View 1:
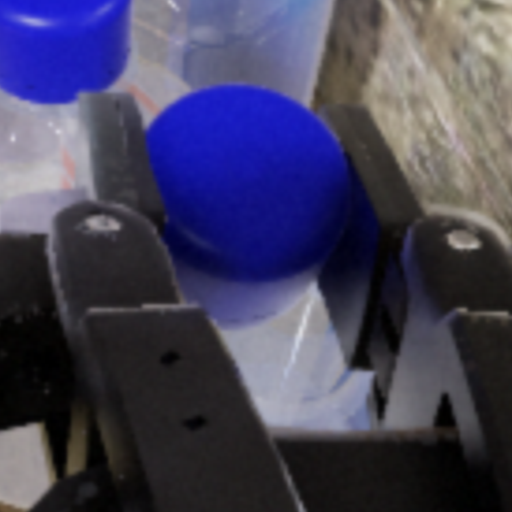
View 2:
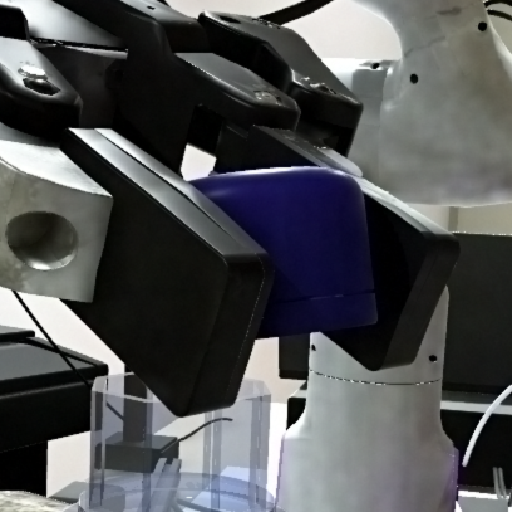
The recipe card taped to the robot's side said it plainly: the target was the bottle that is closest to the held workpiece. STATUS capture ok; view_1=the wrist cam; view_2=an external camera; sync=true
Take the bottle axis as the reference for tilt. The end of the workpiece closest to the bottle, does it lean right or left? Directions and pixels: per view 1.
It leans left.
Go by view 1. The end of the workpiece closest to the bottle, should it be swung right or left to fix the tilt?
It should be swung right.
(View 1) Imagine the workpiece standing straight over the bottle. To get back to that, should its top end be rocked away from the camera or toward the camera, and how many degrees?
Away from the camera, 10 degrees.
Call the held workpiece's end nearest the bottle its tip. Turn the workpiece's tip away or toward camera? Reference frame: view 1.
toward
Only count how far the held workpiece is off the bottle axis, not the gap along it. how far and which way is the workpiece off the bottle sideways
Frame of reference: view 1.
13 mm left
